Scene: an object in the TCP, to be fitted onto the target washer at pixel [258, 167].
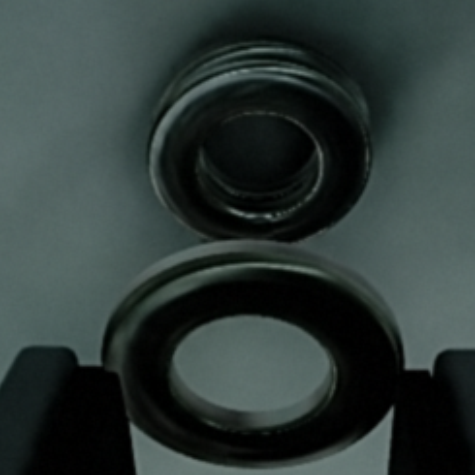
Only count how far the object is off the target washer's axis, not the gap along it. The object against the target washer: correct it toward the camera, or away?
away
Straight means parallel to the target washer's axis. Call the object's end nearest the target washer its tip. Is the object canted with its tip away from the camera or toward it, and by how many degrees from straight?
Tip away from the camera, 4°
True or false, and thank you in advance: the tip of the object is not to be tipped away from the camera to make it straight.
True
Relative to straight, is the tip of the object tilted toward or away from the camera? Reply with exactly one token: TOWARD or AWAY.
AWAY
